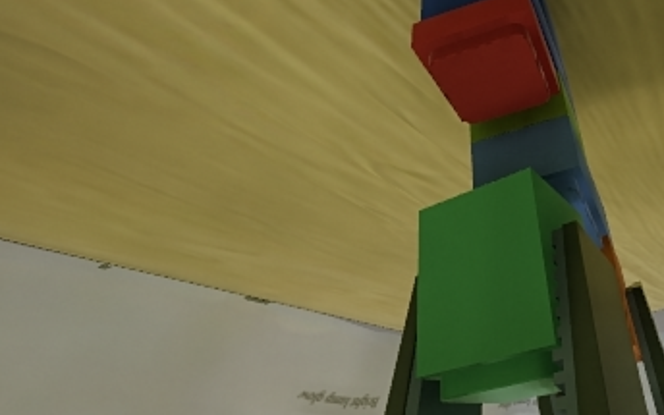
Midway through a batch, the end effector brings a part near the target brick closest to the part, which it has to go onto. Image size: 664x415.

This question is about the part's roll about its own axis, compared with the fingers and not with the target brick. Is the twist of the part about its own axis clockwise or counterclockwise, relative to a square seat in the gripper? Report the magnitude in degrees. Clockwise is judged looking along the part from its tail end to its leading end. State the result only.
0°
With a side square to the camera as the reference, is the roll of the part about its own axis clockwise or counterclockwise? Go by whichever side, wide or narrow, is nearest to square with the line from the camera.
Counterclockwise
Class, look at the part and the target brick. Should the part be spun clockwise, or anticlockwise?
clockwise
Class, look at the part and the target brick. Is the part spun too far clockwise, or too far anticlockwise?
anticlockwise
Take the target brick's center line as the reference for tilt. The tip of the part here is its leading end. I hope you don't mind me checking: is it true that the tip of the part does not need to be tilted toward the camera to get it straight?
Yes
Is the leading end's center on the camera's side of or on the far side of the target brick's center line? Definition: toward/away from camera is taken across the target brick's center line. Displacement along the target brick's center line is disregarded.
Far side
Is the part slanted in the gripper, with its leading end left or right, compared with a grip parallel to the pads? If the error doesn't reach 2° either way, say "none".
none
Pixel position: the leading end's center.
[505, 212]
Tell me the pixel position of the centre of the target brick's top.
[493, 84]
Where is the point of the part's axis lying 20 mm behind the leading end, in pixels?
[512, 285]
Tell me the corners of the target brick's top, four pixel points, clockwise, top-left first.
[423, 64], [525, 31], [553, 102], [467, 127]
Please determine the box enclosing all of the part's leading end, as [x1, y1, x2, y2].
[418, 166, 582, 247]
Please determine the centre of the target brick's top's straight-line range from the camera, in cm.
12.3 cm
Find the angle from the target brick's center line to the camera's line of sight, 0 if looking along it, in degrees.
45
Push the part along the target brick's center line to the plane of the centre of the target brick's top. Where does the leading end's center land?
[497, 128]
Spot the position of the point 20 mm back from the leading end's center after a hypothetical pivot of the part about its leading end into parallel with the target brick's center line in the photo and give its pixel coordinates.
[512, 285]
